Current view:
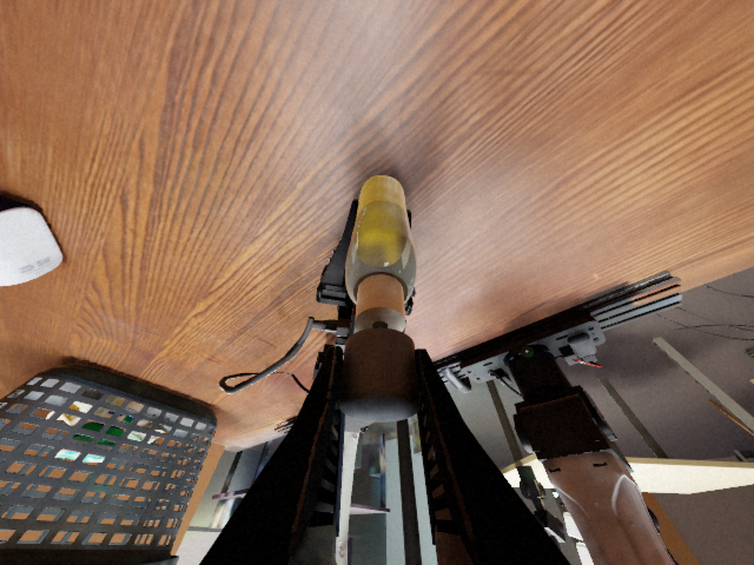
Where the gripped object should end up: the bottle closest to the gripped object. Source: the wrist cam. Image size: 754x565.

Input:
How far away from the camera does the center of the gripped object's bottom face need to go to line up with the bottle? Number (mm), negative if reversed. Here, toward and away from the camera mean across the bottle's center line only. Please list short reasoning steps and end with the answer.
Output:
Leading end at (379, 348), bottle at (380, 326)
Gap along the axis ≈ 13.4 mm
Pushed straight on, it lands at (380, 325)
Its miss has a component of 0.8 px towards the camera
Scale that way ≈ 1.25 px/mm
Offset = 0.8 / 1.25 = 0.6 mm
Answer: 0.6
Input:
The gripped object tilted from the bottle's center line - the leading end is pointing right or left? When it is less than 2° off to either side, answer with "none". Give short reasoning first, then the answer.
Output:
Leading end at (379, 348)
20 mm back along its center line: (379, 393)
If it were straight, that would be at (379, 392)
The difference has a component of 0.3 px right
At about 2.52 px/mm, that's 0.3 / 2.52 = 0.1 mm
Its back end leans asin(0.1 / 20) = 0° that way
Answer: none
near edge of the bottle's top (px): (380, 308)
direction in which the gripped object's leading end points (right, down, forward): [0.01, -0.69, 0.73]
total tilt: 3°
